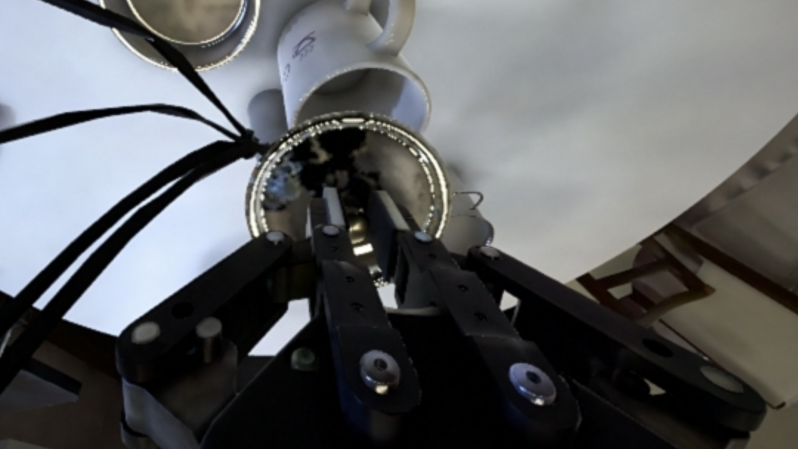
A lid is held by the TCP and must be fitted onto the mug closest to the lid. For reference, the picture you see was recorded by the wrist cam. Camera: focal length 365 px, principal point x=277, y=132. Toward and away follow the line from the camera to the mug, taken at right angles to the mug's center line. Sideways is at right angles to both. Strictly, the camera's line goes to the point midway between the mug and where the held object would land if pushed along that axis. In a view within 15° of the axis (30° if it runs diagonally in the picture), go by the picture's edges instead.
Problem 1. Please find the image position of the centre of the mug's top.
x=360, y=126
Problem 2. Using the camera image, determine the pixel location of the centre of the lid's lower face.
x=345, y=207
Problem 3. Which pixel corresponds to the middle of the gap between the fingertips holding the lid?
x=351, y=209
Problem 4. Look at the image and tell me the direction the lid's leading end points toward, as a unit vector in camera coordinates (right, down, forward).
[0.03, -0.32, 0.95]
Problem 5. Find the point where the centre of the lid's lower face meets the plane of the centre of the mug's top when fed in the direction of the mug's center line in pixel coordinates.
x=327, y=142
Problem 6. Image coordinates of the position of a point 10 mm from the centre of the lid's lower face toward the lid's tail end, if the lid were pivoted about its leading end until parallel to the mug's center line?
x=350, y=224
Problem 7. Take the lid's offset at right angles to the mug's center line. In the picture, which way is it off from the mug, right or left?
left
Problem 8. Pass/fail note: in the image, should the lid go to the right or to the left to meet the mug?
To the right
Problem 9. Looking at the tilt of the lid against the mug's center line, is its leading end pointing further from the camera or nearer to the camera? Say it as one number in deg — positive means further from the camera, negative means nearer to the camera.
21
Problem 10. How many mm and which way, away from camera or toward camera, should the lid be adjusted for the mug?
4 mm toward the camera.
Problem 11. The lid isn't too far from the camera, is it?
Yes, it is.
